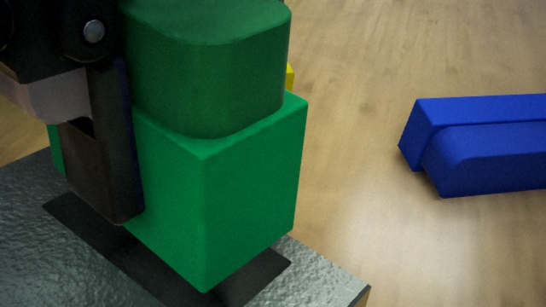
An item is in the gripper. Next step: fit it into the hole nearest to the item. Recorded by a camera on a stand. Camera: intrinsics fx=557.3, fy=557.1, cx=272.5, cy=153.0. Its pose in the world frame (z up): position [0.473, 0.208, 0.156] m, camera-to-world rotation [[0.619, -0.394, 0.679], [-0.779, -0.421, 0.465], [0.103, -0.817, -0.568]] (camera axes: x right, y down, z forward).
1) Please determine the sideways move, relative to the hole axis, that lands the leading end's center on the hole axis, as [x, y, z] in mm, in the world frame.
[-4.1, -2.2, 0.0]

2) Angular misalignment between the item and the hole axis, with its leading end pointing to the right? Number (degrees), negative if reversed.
2

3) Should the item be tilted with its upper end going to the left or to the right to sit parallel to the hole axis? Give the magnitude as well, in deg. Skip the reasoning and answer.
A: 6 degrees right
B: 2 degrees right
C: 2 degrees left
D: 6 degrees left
B

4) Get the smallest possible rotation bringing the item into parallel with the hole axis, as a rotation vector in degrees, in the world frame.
[1, 2, 0]

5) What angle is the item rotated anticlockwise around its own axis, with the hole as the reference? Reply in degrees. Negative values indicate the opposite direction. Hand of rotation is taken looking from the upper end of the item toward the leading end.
-4

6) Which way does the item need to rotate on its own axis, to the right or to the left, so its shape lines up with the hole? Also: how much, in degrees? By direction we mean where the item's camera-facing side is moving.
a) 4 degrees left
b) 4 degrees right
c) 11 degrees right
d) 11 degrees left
b

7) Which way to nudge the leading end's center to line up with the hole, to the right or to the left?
Left

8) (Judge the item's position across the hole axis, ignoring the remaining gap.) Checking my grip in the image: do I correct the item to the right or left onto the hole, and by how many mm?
Left, 1.5 mm

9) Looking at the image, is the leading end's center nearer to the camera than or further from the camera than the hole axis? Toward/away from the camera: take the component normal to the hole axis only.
Further

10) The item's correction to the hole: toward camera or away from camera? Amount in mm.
Toward camera, 4.4 mm.

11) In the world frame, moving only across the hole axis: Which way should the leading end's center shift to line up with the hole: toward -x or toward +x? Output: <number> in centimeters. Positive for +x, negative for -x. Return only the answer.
-0.41

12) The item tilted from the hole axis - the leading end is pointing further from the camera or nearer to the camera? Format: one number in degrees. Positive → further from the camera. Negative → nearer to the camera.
1

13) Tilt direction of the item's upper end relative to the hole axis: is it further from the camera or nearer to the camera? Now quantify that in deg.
1 degree nearer

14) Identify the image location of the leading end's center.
(168, 196)

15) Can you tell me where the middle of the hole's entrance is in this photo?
(163, 233)

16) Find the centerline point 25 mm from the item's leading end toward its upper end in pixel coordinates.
(164, 117)

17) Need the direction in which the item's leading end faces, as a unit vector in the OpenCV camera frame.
[-0.07, 0.81, 0.59]

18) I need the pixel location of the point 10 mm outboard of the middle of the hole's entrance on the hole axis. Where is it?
(162, 205)

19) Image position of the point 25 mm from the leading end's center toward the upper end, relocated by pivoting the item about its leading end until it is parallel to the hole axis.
(168, 116)

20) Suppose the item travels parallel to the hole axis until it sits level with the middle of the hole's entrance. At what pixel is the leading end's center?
(168, 222)
